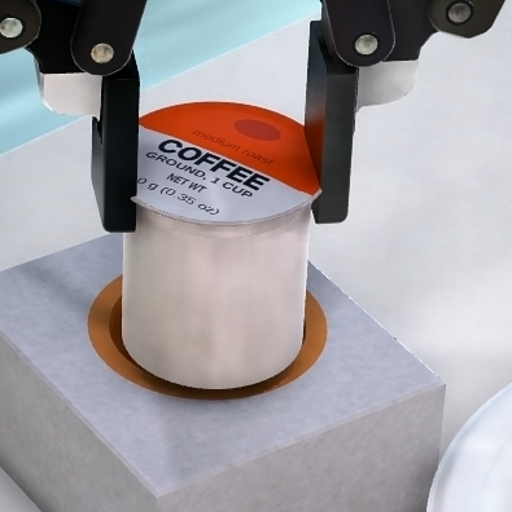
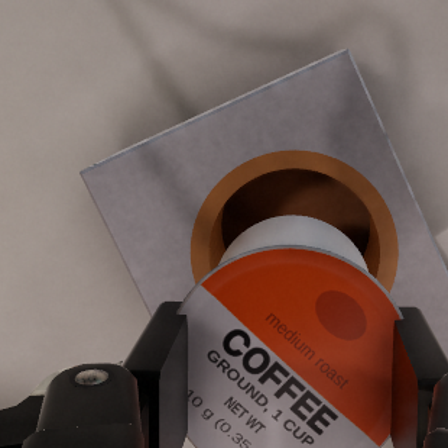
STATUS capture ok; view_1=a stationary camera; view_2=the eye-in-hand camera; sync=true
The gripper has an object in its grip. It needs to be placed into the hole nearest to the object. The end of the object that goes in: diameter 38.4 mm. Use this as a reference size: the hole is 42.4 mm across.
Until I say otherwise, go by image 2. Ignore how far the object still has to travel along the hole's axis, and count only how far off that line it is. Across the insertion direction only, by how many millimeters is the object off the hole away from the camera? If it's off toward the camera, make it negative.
+8.6 mm
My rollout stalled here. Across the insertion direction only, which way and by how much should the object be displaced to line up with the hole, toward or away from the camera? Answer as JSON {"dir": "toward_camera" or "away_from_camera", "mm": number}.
{"dir": "toward_camera", "mm": 8.6}
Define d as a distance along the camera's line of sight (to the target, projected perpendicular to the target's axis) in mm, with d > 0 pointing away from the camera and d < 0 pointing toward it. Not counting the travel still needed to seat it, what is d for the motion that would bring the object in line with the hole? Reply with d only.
-8.6
